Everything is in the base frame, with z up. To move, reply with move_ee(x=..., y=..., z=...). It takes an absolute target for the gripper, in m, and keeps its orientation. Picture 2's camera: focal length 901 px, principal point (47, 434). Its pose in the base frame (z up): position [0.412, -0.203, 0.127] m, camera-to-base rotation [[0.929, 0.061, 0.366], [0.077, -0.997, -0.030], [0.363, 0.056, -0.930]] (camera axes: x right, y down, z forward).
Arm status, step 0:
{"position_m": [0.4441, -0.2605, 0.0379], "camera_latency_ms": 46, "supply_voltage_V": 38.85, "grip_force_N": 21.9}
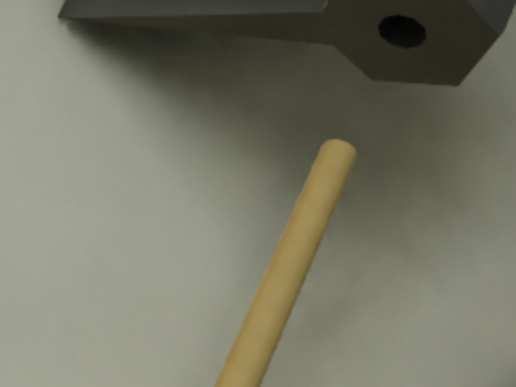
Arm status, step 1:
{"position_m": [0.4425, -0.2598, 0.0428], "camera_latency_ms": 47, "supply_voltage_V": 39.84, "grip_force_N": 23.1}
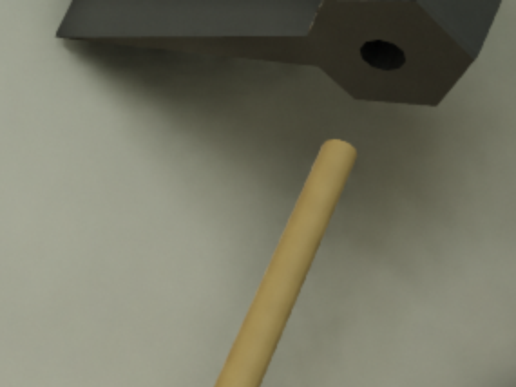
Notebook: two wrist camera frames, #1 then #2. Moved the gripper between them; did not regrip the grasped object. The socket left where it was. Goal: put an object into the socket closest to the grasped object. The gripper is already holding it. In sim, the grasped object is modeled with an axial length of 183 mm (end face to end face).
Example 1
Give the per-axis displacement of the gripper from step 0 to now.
[-0.0016, 0.0007, 0.0049]
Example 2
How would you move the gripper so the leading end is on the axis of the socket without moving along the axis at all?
move_ee(x=0.4407, y=-0.2591, z=0.0462)
